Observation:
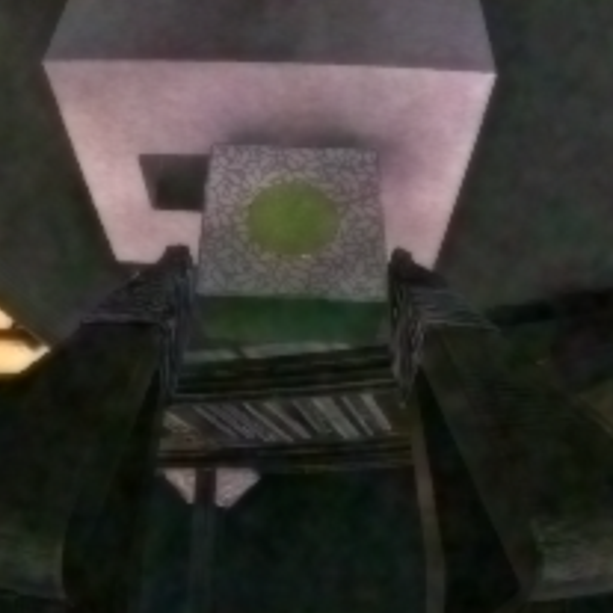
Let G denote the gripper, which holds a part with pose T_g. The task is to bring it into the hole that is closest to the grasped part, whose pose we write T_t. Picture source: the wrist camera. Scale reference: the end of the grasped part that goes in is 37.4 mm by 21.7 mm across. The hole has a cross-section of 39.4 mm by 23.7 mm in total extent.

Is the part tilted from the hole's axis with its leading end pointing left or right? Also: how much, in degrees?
Left, 1°

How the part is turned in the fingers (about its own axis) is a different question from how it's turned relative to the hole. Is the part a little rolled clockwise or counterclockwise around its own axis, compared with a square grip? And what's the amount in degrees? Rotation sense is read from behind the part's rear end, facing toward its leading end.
Counterclockwise, 2°

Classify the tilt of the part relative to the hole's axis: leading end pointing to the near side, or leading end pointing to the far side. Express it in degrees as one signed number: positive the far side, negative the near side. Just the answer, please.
0

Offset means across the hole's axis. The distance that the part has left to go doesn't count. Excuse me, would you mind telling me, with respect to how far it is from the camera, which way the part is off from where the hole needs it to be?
Too near the camera

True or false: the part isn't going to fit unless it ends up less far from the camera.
False

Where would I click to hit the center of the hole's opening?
(222, 185)

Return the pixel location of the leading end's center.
(293, 173)

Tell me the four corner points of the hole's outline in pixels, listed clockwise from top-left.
(136, 153), (303, 158), (301, 215), (152, 210)

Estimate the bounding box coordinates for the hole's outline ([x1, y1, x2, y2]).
[136, 153, 303, 215]

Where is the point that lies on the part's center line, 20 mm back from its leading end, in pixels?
(291, 247)

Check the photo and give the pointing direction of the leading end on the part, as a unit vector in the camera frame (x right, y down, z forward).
[0.01, -0.81, 0.58]

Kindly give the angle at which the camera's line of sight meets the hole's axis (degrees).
54°

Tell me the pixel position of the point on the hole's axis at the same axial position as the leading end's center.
(221, 194)

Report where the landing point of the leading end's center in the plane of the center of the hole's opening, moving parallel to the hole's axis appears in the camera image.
(293, 163)

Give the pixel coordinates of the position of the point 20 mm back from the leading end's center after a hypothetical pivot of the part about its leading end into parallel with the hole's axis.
(289, 246)

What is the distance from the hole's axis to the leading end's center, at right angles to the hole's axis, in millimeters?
20 mm
